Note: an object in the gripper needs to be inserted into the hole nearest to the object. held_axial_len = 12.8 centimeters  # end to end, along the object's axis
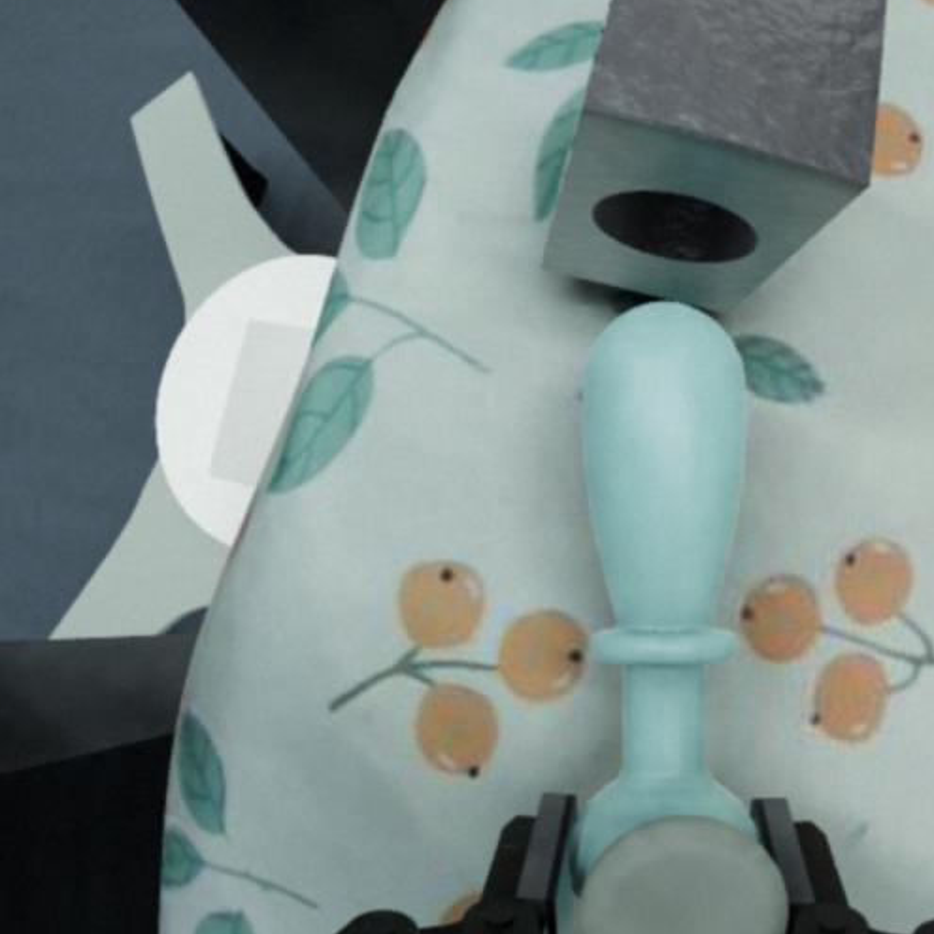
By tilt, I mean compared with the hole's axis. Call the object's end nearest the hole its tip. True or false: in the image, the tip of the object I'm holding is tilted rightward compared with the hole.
False
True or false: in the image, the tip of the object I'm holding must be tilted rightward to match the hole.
True
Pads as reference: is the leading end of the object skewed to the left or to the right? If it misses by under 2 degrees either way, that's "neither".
neither
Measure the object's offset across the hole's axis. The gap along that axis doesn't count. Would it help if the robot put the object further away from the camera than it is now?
No
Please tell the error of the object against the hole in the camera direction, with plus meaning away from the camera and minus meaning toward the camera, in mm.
+9 mm
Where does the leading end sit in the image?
[664, 305]
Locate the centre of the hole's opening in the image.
[674, 229]
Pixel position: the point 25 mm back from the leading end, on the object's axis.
[663, 426]
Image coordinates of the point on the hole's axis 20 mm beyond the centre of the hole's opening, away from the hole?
[656, 323]
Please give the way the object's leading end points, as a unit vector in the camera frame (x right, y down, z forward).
[0.01, -0.99, 0.13]
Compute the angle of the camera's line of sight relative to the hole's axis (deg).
66
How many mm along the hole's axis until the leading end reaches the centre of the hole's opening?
13 mm
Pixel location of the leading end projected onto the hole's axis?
[662, 289]
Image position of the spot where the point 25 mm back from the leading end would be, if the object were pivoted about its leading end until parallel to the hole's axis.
[641, 424]
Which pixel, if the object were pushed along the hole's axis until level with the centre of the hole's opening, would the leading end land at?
[676, 246]
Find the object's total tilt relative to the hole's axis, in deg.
10
